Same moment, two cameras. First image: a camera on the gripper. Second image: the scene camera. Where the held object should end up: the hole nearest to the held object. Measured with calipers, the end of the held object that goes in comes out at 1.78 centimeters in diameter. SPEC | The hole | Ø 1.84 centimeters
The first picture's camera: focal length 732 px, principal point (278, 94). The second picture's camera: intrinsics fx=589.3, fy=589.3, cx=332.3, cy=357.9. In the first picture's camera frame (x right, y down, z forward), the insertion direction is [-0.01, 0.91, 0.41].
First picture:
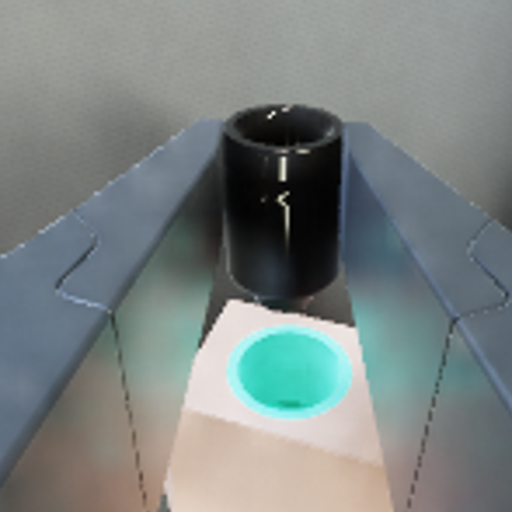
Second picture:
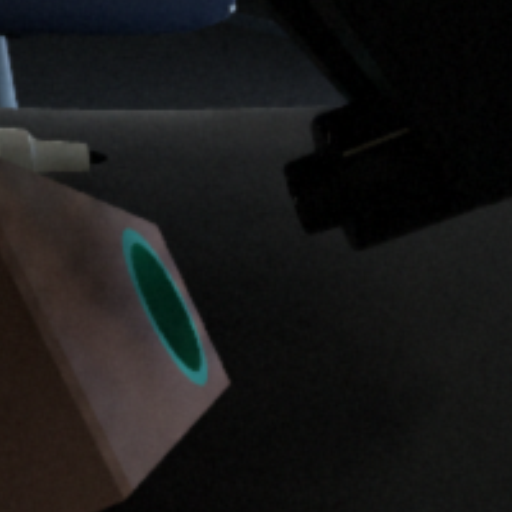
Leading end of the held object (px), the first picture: (283, 296)
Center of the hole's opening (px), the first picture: (289, 368)
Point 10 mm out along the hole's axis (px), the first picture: (290, 324)
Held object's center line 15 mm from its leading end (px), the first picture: (283, 213)
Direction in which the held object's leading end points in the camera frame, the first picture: [0.00, 0.94, 0.34]
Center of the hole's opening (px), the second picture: (168, 308)
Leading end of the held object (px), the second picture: (294, 201)
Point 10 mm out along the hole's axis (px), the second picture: (237, 277)
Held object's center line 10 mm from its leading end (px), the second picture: (366, 175)
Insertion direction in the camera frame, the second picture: [-0.91, 0.40, 0.01]
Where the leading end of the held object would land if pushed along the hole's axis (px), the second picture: (148, 267)
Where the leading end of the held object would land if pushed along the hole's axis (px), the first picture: (282, 393)
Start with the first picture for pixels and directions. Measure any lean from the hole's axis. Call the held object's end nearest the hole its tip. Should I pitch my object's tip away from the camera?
Yes.
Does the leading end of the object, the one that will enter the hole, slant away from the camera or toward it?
toward
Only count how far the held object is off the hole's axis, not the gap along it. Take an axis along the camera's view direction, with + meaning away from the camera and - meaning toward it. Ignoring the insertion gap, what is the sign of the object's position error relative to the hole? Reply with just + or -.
-
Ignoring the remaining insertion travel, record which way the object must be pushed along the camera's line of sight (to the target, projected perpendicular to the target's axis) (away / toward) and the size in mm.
Away, 5.7 mm
